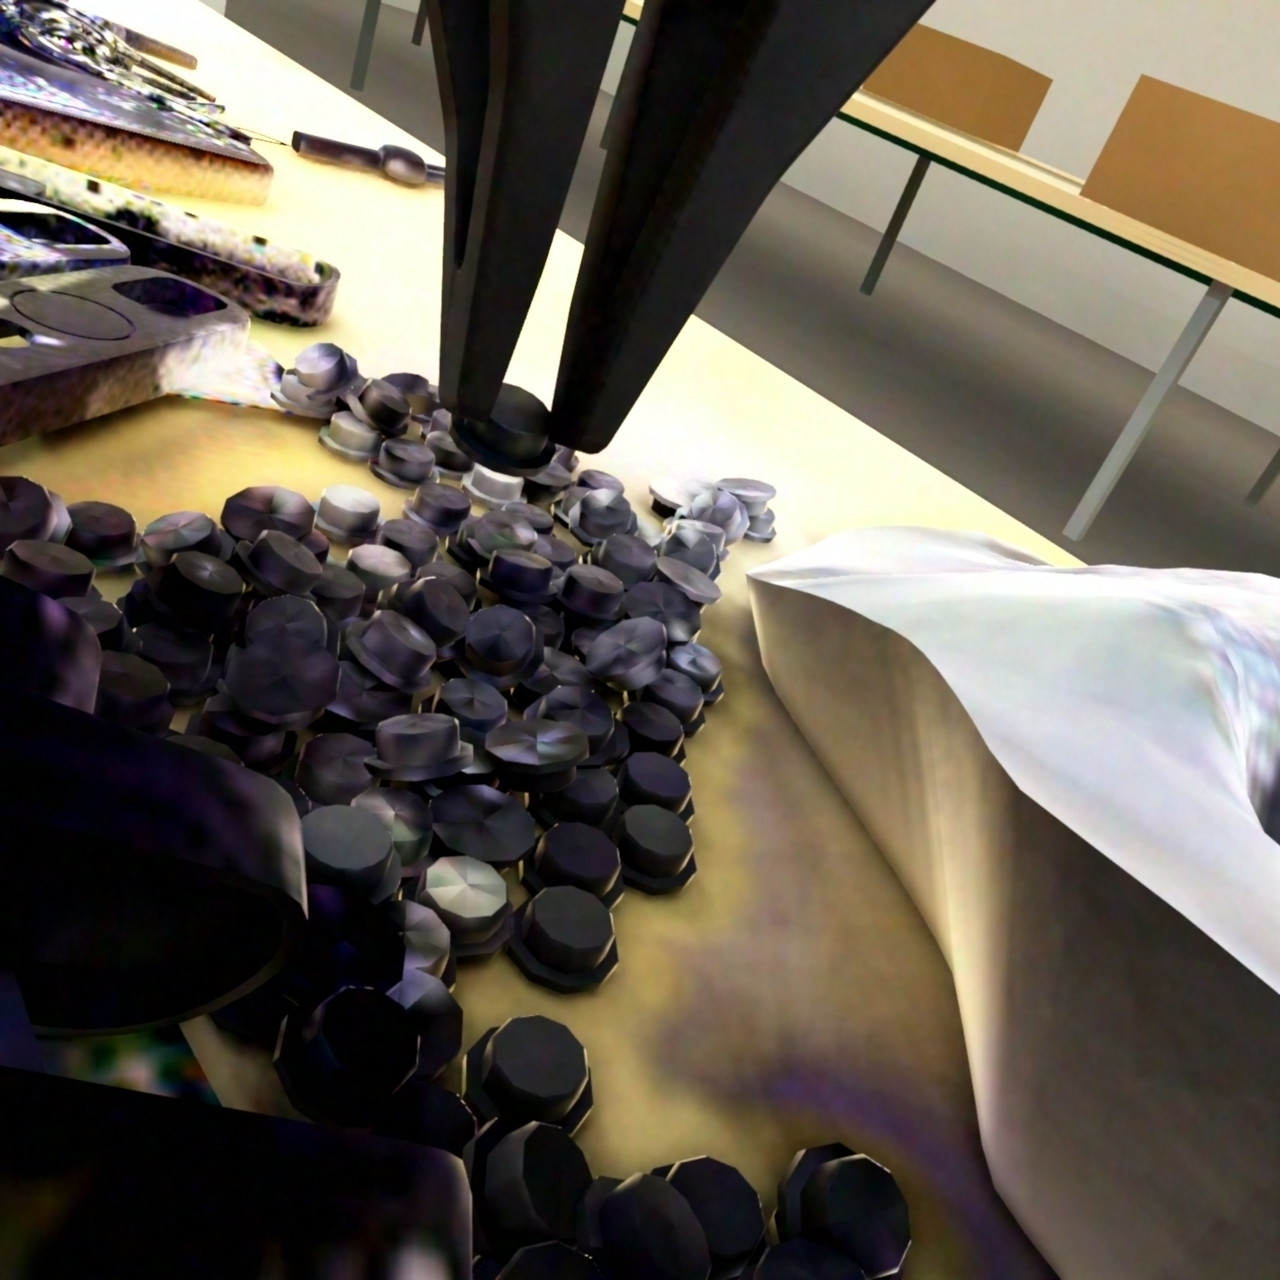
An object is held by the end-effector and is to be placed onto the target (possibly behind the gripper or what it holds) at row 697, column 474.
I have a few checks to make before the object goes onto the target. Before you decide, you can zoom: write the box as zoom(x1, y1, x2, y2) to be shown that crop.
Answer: zoom(220, 370, 660, 810)
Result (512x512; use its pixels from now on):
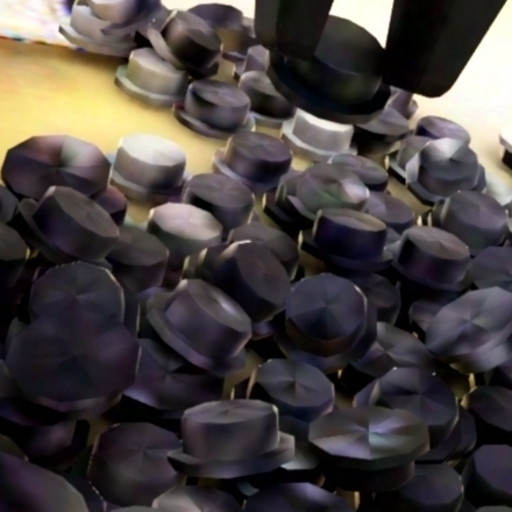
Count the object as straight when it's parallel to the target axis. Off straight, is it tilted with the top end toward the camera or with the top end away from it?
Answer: Top toward
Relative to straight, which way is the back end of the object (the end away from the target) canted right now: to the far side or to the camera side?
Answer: Camera side
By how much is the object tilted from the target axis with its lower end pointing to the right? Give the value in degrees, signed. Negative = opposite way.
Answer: -6
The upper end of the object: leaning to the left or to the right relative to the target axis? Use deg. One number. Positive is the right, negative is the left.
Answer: 6
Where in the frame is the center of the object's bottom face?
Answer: (326, 81)
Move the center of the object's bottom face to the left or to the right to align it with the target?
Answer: Right
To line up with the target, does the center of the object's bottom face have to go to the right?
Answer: Yes
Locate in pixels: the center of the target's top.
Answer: (295, 380)
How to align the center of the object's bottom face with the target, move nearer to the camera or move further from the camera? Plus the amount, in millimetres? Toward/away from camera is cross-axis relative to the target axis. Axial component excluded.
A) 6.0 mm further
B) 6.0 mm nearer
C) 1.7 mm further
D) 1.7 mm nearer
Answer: D
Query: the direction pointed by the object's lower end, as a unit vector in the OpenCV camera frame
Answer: [-0.41, 0.66, 0.63]
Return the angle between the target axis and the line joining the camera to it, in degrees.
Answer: 56
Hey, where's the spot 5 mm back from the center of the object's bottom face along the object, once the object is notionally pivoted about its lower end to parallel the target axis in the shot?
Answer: (340, 36)
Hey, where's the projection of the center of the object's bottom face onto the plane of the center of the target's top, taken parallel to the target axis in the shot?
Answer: (242, 355)
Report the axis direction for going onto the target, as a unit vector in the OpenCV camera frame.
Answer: [-0.33, 0.81, 0.48]
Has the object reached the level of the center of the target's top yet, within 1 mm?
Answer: No
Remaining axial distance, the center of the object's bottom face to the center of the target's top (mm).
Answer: 35.2 mm
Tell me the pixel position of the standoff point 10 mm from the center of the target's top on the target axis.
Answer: (319, 309)
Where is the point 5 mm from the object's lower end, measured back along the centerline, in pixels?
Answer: (343, 42)
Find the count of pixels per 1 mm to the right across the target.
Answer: 8.8
